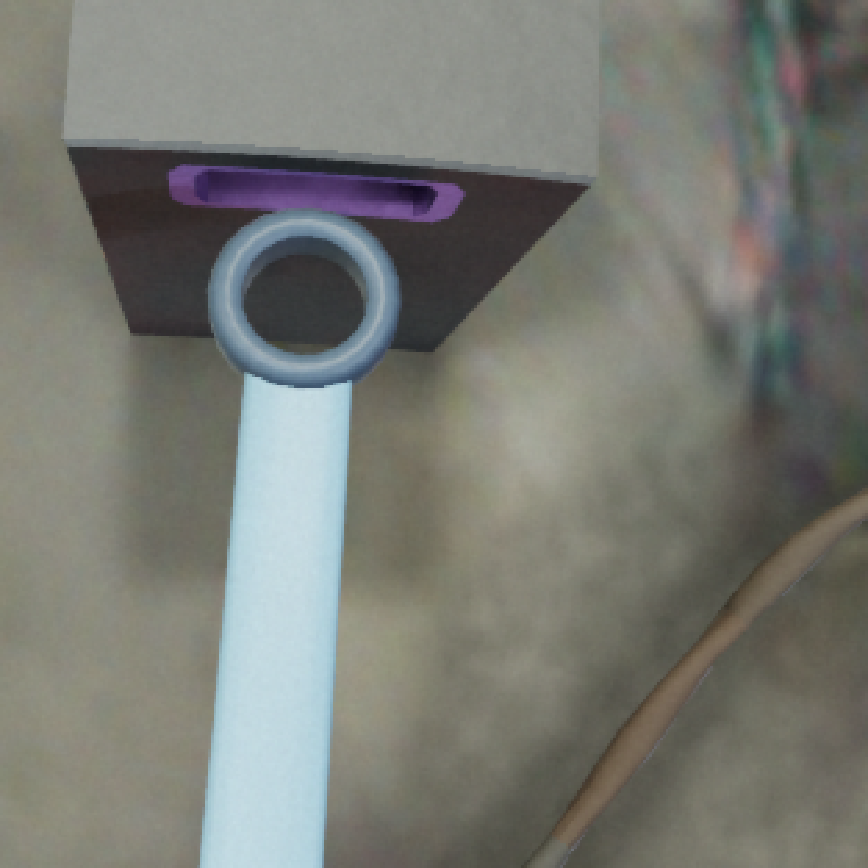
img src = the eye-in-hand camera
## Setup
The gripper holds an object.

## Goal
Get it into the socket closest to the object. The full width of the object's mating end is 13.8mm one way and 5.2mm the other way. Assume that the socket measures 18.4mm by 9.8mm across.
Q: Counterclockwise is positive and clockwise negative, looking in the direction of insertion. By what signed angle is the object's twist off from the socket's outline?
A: +2.7°
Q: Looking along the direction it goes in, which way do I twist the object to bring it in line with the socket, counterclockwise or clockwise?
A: Twist it 2.7° clockwise.
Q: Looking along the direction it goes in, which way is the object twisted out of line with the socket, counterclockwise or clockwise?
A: It's twisted 2.7° counterclockwise out of line.
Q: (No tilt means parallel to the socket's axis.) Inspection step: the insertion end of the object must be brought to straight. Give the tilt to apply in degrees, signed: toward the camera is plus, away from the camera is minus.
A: 6.1°
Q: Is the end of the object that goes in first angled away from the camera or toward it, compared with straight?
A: away
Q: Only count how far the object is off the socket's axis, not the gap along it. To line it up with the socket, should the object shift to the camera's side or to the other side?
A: the other side
